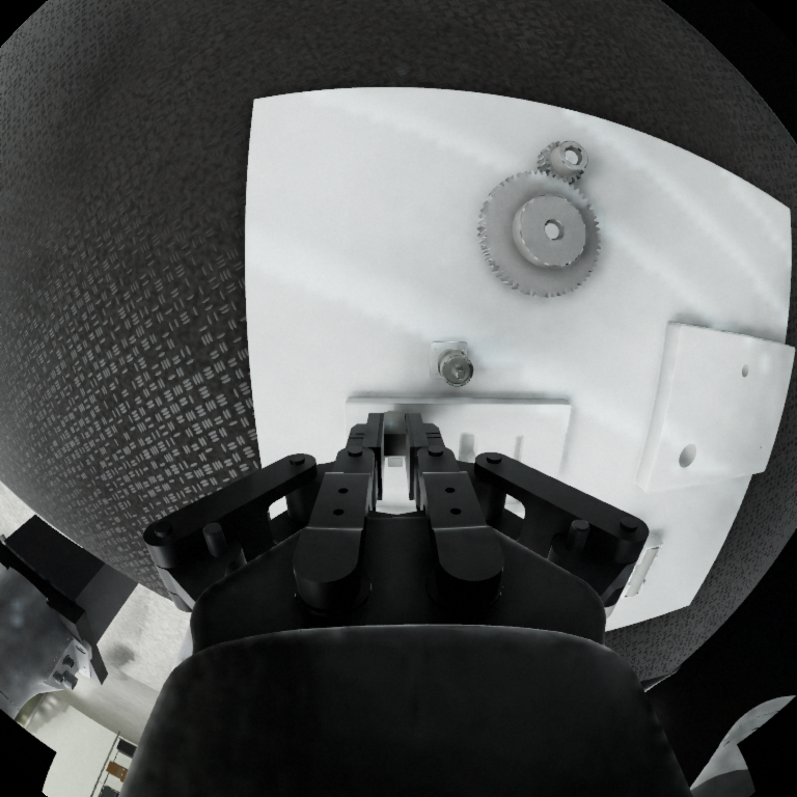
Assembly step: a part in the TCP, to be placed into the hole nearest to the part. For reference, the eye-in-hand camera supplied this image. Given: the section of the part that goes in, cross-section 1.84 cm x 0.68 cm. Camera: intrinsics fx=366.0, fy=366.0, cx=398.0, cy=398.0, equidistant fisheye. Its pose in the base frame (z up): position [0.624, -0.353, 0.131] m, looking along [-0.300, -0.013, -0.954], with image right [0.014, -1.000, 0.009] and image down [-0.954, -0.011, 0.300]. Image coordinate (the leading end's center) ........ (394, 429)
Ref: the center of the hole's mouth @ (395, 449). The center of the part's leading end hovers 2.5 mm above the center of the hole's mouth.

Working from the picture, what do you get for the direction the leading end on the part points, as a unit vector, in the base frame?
[-0.12, 0.00, -0.99]

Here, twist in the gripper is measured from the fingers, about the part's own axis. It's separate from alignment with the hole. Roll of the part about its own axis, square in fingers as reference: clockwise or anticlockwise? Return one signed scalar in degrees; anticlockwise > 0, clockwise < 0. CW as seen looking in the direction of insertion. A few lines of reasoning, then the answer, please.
Across its leading end, its midline runs from (387, 429) to (401, 429)
Square in the fingers, that would run from (387, 429) to (401, 429)
So it's rolled about 0°
Final answer: 0

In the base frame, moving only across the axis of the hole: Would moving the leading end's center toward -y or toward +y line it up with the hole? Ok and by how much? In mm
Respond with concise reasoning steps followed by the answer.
Move to the right ≈ 0.4 mm, along [0.01, -1.00, 0.00]
Move further from the camera ≈ 12.3 mm, along [-1.00, -0.01, 0.00]
y: 0.4 × -1.0 + 12.3 × -0.01 = -0.5 mm
Final answer: 0.5 mm -y

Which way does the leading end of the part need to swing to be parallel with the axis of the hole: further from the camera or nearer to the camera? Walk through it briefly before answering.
Leading end at (394, 429)
20 mm back along its center line: (394, 441)
If it were straight, that would be at (394, 446)
The difference has a component of 5.3 px nearer to the camera
At about 2.11 px/mm, that's 5.3 / 2.11 = 2.5 mm
Its rear end leans asin(2.5 / 20) = 7° that way, so its leading end points further from the camera
Final answer: Nearer

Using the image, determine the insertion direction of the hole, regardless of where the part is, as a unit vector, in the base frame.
[0.00, 0.00, -1.00]

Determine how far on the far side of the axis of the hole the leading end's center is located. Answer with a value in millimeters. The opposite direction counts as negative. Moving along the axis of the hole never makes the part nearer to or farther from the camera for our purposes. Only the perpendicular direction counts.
-12.3

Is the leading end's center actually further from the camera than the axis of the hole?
No

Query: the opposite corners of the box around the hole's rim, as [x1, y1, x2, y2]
[387, 431, 403, 467]

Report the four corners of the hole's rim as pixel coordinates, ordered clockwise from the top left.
(388, 431), (403, 432), (402, 467), (387, 466)

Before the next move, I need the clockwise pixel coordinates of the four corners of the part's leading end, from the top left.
(387, 410), (401, 410), (401, 447), (387, 447)

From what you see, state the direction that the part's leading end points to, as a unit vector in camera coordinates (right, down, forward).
[-0.01, -0.18, 0.98]

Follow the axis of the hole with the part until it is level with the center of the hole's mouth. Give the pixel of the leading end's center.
(394, 427)
